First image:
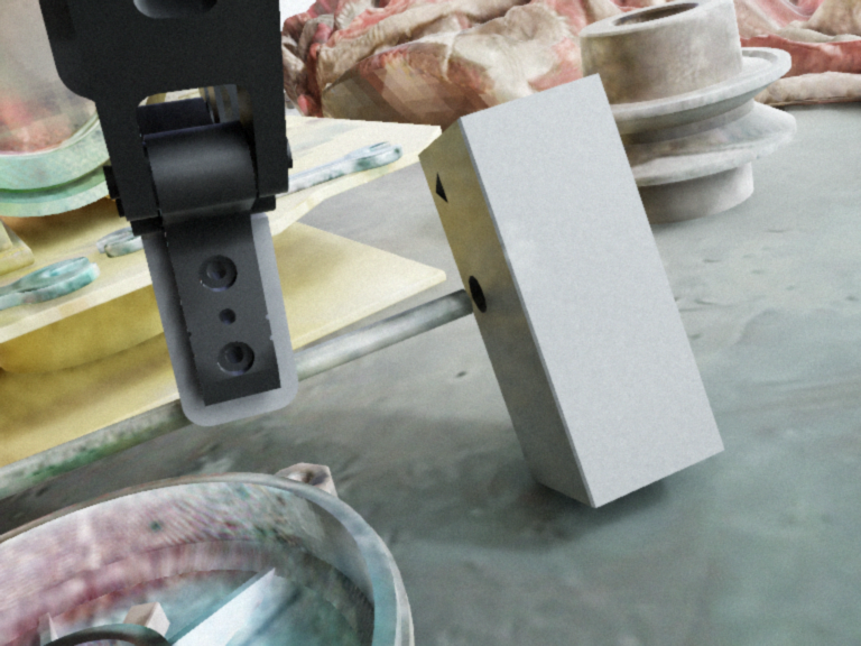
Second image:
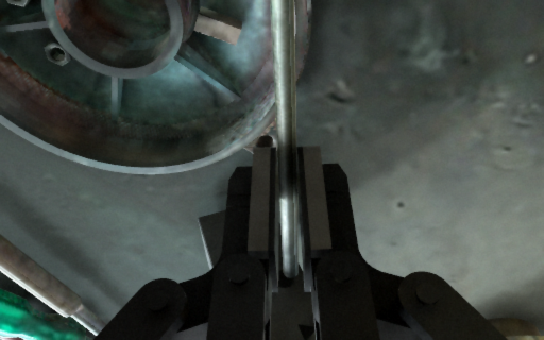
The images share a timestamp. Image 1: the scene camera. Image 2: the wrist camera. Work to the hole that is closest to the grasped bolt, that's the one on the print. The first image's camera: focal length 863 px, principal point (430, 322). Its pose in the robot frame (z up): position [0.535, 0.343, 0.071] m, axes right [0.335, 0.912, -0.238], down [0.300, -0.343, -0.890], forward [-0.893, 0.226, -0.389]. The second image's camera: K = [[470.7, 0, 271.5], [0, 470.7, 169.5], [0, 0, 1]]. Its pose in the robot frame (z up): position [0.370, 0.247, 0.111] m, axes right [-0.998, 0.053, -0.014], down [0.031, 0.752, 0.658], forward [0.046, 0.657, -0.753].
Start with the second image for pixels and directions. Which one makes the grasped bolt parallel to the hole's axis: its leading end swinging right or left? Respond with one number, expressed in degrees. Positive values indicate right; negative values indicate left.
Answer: 0
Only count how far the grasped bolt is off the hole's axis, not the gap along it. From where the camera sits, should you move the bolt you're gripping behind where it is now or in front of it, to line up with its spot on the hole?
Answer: In front
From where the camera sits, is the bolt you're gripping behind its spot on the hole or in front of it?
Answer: Behind
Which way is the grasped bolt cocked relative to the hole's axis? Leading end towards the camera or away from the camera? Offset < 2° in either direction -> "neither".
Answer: neither
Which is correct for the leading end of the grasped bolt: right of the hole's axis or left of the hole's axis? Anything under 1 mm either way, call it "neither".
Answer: Right
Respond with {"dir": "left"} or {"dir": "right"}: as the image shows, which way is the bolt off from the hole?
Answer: {"dir": "right"}
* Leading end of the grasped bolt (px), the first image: (467, 301)
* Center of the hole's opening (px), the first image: (477, 294)
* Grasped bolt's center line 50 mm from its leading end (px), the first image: (243, 388)
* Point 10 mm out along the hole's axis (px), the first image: (434, 310)
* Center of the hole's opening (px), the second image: (284, 278)
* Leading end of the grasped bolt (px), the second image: (290, 271)
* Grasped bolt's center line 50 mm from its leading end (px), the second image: (287, 171)
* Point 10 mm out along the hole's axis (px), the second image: (283, 262)
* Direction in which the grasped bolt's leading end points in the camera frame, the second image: [0.05, 0.76, 0.64]
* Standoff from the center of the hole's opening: 2 mm
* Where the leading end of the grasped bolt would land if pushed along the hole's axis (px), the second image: (290, 274)
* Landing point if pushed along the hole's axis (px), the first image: (474, 298)
